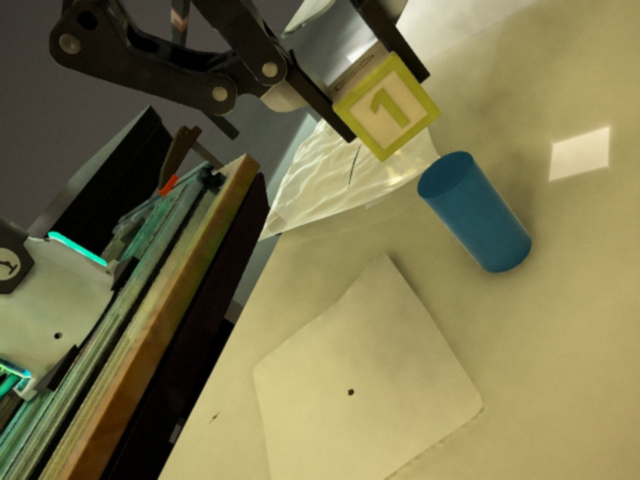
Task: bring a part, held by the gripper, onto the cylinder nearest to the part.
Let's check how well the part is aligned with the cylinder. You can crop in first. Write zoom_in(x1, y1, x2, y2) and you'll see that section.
zoom_in(290, 50, 520, 280)
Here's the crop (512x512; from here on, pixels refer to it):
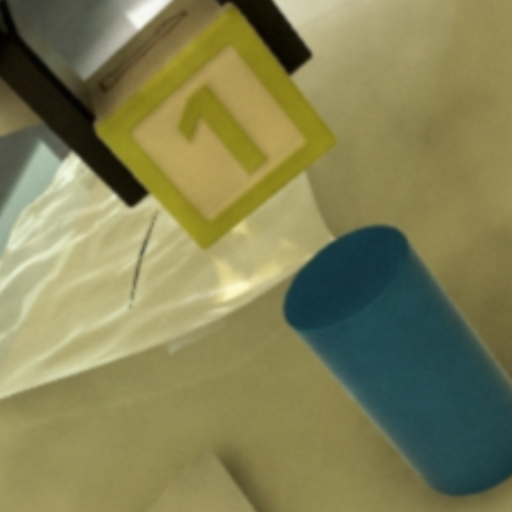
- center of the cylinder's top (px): [341, 276]
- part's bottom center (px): [251, 171]
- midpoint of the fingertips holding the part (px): [205, 115]
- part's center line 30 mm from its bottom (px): [149, 48]
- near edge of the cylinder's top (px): [366, 307]
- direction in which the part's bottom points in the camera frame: [0.67, 0.60, 0.44]
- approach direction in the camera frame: [0.65, 0.60, 0.46]
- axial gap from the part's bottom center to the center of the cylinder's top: 33.6 mm
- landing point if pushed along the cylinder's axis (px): [347, 290]
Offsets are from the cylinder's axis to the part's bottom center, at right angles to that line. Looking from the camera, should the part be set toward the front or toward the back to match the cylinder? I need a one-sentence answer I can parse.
It should be set toward the back.
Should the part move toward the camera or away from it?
away
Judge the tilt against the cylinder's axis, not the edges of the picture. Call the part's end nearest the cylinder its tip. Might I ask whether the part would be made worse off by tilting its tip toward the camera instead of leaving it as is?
Yes
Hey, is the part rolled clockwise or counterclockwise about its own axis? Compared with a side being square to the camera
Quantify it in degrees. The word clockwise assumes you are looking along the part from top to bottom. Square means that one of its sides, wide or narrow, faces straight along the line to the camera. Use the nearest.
clockwise, 2 deg
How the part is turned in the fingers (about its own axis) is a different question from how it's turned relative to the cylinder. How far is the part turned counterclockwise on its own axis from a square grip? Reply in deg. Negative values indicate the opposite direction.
+1
